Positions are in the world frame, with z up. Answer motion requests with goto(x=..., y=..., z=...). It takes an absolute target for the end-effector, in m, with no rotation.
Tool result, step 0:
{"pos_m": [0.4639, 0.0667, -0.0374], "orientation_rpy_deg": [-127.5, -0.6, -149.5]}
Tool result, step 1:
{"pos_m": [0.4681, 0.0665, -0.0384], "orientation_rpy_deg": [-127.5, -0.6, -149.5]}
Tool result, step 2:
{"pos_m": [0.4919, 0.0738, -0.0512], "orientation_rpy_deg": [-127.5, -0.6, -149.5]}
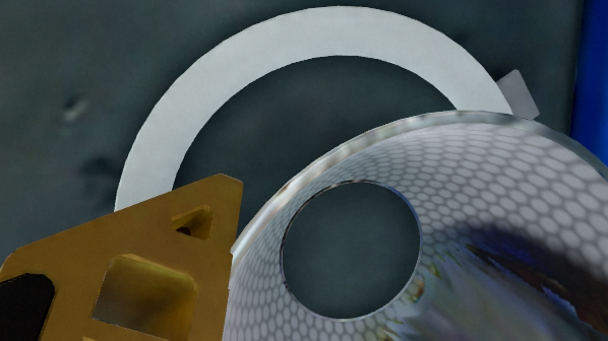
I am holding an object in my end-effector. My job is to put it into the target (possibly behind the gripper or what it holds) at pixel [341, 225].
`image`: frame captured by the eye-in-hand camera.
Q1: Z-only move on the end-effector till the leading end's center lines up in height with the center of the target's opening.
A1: goto(x=0.4919, y=0.0738, z=-0.0573)
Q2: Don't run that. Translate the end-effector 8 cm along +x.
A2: goto(x=0.5719, y=0.0738, z=-0.0512)
